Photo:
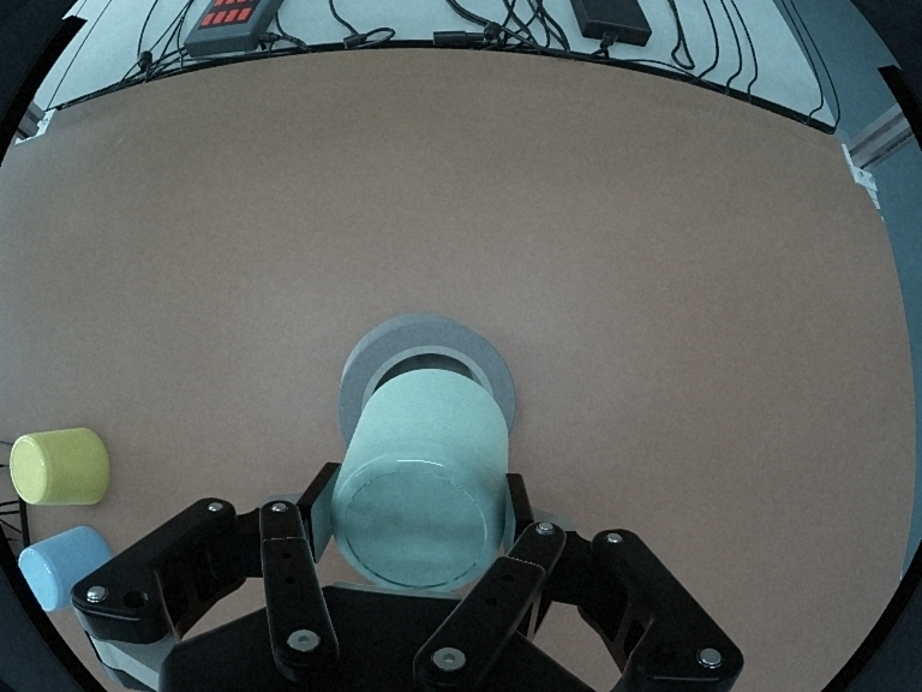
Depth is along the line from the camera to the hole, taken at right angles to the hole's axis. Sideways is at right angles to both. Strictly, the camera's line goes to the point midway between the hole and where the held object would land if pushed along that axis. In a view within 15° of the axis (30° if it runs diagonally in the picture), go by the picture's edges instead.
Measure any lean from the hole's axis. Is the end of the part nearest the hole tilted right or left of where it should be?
right
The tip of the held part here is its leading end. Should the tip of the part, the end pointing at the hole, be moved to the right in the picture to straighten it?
No
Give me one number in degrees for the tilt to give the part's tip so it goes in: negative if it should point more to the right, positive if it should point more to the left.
+12°
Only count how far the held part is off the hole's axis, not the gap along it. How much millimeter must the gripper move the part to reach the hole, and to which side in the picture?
5.0 mm to the right
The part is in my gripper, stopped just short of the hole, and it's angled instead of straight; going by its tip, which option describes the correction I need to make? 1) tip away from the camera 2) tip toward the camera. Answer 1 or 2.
2
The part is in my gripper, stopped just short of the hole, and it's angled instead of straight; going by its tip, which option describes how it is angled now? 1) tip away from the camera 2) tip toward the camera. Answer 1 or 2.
1
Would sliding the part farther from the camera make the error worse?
No
